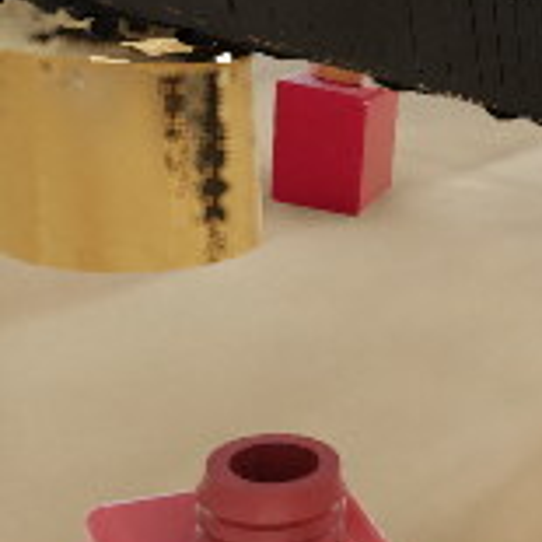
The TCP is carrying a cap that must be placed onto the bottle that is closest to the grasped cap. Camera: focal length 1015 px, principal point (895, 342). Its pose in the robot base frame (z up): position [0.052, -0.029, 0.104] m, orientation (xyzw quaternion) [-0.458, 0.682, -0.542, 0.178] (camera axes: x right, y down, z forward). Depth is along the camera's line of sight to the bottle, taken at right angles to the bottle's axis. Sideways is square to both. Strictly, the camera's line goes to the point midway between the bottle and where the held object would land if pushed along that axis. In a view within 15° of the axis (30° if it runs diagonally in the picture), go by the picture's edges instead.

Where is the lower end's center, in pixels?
(135, 234)
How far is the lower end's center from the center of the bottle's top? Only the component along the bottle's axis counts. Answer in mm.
17.8 mm
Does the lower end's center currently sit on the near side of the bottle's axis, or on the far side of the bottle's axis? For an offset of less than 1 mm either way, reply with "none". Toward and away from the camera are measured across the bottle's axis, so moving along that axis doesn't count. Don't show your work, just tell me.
Far side
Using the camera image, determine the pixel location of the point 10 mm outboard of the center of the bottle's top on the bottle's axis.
(280, 358)
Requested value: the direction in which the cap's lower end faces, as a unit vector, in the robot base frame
[-0.04, -0.08, -1.00]
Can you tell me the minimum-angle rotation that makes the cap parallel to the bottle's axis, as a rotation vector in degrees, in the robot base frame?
[4, -2, 0]
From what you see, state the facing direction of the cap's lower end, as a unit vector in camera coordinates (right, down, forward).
[-0.17, 0.91, 0.37]
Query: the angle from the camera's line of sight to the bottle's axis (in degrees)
59 degrees
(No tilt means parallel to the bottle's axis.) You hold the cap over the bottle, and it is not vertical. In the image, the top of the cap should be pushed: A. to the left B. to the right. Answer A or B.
B
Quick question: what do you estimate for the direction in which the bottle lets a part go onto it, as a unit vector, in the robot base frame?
[0.00, 0.00, -1.00]
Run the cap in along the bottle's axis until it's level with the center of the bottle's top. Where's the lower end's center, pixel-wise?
(137, 431)
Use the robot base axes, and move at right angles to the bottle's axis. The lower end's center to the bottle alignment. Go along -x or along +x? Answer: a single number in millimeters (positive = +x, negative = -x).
-6.2
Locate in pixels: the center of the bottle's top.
(275, 462)
